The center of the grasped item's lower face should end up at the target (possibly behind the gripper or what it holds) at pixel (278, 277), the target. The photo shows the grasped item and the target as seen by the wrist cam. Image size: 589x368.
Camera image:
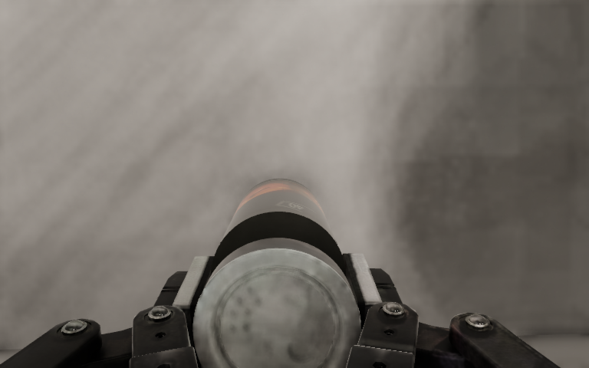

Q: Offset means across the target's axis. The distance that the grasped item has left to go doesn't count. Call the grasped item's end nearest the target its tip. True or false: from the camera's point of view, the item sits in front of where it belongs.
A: False
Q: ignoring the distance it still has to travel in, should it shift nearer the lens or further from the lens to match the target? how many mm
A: nearer the lens, 3 mm
